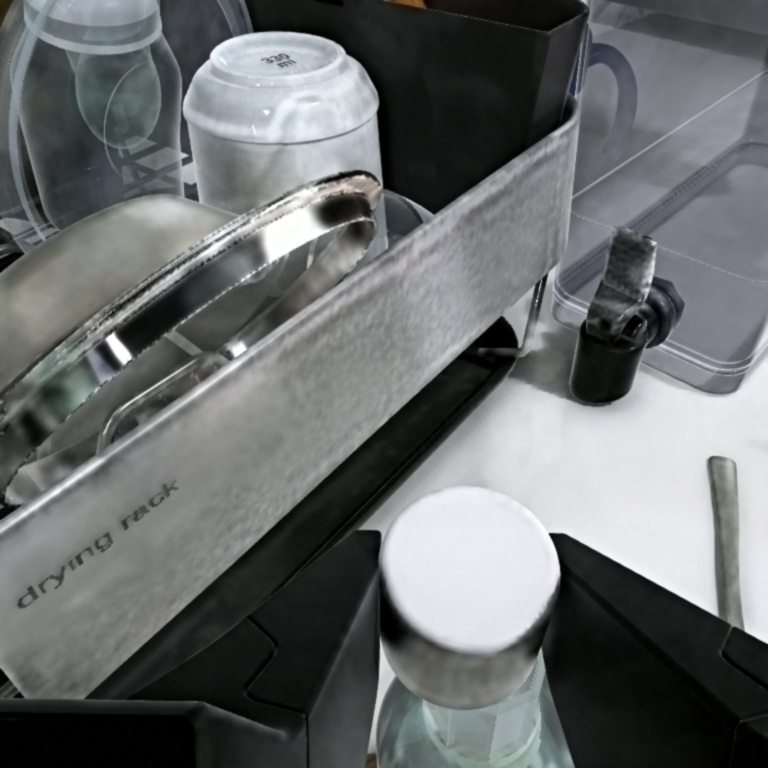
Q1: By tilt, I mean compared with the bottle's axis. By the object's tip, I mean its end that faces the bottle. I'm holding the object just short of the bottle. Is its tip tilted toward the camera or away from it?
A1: Away from the camera.
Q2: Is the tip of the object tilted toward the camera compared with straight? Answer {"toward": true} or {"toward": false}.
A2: {"toward": false}
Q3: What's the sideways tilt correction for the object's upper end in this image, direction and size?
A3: Left, 2°
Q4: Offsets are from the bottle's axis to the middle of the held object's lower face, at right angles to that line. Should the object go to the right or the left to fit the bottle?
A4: It should go to the right.
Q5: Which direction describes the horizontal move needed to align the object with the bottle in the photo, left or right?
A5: Right
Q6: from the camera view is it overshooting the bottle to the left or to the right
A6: to the left
